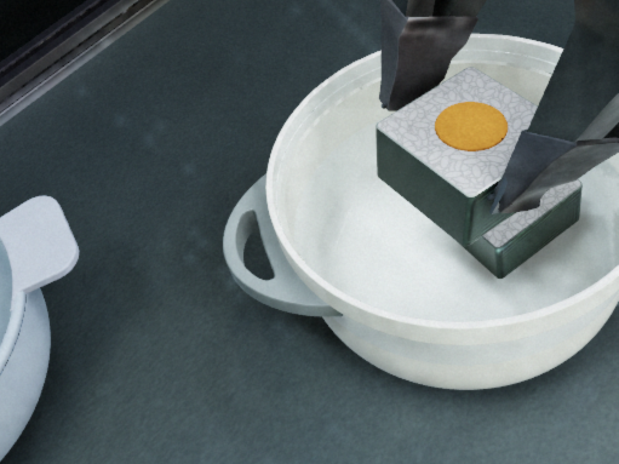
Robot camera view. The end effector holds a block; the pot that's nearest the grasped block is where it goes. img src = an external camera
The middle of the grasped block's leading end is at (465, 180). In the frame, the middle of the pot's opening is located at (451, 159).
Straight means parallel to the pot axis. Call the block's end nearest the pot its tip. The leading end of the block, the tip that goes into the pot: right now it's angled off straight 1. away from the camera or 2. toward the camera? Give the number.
2
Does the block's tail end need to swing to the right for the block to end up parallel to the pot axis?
no
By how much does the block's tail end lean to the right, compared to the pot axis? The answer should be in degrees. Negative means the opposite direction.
5
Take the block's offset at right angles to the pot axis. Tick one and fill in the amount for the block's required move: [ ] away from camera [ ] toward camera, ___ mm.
Away from camera, 11 mm
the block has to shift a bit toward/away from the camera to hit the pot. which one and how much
away, 11 mm
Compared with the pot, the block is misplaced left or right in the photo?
Right
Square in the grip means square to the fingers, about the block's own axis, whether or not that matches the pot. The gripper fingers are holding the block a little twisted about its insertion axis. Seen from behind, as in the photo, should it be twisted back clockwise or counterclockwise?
Clockwise
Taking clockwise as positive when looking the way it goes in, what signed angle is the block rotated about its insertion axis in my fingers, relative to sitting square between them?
-8°
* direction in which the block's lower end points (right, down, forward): [0.16, 0.65, 0.75]
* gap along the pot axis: 3 mm
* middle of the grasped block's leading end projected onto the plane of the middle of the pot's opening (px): (465, 187)
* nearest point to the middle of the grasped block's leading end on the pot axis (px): (451, 152)
